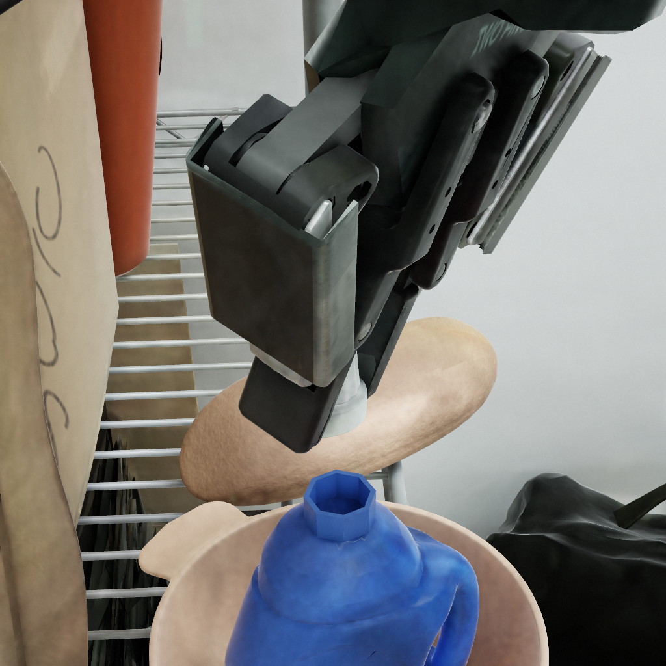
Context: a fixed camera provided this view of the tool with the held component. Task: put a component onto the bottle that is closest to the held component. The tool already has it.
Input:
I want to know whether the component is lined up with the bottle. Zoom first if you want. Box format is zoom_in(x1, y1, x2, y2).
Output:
zoom_in(220, 360, 410, 550)
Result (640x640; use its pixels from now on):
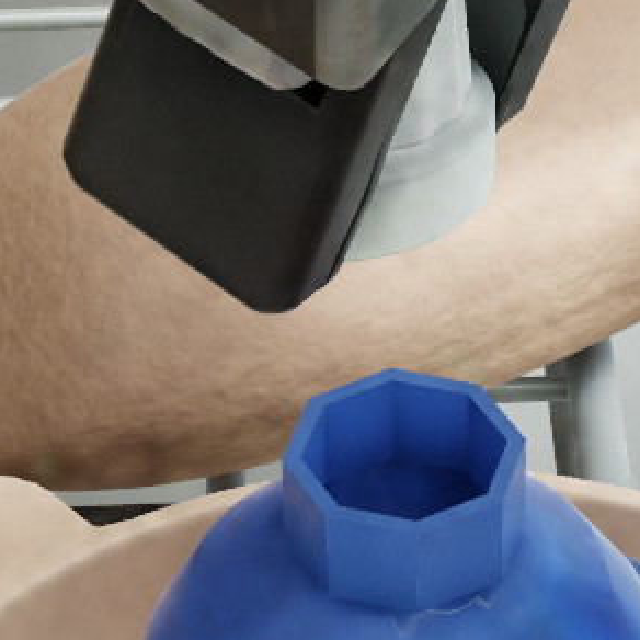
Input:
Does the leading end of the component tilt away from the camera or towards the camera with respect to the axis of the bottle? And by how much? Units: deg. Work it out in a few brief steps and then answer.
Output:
If it were straight, the component would be seen about 52° from end-on
It's seen about 58° from end-on
Its rear end leans 58 - 52 = 6° away from the camera, so its leading end points towards the camera
So: Towards, 6°
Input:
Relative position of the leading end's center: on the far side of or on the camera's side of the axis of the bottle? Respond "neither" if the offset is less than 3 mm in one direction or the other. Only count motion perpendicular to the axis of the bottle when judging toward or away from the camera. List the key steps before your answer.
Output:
Leading end at (336, 177), bottle at (405, 449)
Gap along the axis ≈ 27.8 mm
Pushed straight on, it lands at (342, 449)
Its miss has a component of 0.6 px away from the camera
Scale that way ≈ 8.39 px/mm
Offset = 0.6 / 8.39 = 0.1 mm
So: neither
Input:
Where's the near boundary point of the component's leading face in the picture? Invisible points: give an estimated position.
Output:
(336, 266)
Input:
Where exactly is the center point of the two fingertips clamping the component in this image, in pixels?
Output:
(291, 145)
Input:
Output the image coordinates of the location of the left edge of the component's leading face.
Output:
(175, 185)
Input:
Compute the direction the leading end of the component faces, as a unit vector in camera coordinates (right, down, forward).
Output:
[0.05, 0.88, 0.48]
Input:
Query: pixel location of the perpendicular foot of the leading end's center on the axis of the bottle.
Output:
(402, 177)
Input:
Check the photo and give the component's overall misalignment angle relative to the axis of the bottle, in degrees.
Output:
6°
